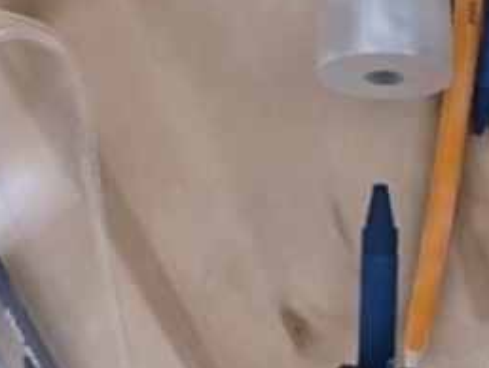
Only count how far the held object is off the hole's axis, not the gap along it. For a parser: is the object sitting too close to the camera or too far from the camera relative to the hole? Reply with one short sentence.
It is too far from the camera.
